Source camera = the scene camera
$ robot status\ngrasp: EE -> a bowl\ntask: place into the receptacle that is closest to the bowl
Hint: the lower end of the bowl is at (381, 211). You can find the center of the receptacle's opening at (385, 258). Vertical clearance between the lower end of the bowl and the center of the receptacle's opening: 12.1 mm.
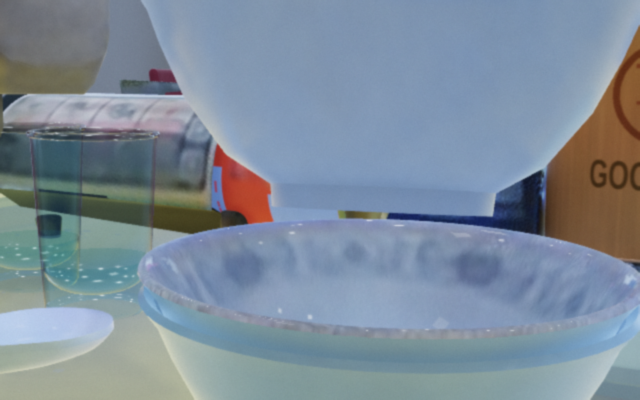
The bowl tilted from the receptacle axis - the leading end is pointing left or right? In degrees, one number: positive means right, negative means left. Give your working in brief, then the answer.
Leading end at (381, 211)
30 mm back along its center line: (387, 78)
If it were straight, that would be at (385, 76)
The difference has a component of 2.3 px right
At about 4.5 px/mm, that's 2.3 / 4.5 = 0.5 mm
Its top leans asin(0.5 / 30) = 1° that way, so its leading end points left
Final answer: -1
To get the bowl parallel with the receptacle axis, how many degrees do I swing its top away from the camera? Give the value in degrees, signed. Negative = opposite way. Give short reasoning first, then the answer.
If it were straight, the bowl would be seen about 81° from end-on
It's seen about 89° from end-on
Its top leans 89 - 81 = 8° farther from the camera, so its leading end points closer to the camera
Final answer: -8
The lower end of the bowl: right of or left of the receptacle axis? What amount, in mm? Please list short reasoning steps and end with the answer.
Leading end at (381, 211), receptacle at (385, 258)
Gap along the axis ≈ 12.1 mm
Pushed straight in, it lands at (379, 263)
Its miss has a component of 5.7 px left
Scale that way ≈ 4.35 px/mm
Offset = 5.7 / 4.35 = 1.3 mm
Final answer: 1.3 mm left
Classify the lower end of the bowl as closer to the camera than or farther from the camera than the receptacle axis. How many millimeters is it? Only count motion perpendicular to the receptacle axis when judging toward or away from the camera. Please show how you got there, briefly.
Leading end at (381, 211), receptacle at (385, 258)
Gap along the axis ≈ 12.1 mm
Pushed straight in, it lands at (379, 263)
Its miss has a component of 5.2 px closer to the camera
Scale that way ≈ 0.91 px/mm
Offset = 5.2 / 0.91 = 5.7 mm
Final answer: 5.7 mm closer
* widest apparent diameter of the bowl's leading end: 222 px
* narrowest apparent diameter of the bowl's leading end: 3 px
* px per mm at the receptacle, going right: 4.3
